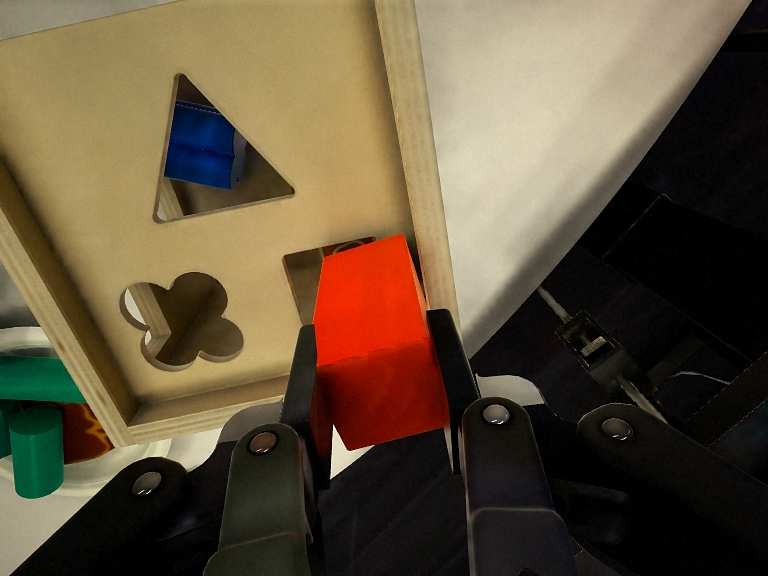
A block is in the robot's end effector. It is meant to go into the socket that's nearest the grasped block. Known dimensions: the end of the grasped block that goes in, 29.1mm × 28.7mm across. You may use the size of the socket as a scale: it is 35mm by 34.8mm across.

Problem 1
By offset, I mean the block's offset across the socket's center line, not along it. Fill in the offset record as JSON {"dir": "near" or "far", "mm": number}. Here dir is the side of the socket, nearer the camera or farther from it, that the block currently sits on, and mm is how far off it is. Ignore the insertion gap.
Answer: {"dir": "near", "mm": 6}
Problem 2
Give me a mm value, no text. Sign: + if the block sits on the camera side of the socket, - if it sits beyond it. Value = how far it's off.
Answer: 6
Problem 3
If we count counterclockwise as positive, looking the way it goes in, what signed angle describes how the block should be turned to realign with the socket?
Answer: -7°
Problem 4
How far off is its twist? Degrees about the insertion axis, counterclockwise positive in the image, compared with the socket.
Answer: +7
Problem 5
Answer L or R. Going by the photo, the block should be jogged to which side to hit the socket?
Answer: L
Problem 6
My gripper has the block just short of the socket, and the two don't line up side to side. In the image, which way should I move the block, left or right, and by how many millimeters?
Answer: Left, 13 mm
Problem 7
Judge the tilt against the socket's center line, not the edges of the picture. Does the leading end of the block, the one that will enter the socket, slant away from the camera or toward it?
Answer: toward
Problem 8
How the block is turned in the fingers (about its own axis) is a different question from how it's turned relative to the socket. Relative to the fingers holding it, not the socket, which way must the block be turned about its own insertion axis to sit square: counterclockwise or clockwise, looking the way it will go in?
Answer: Clockwise
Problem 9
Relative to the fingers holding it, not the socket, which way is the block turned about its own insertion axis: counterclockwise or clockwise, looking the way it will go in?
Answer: Counterclockwise
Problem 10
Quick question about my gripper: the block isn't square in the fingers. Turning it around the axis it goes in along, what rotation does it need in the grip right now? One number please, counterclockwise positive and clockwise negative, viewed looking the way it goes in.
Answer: -11°
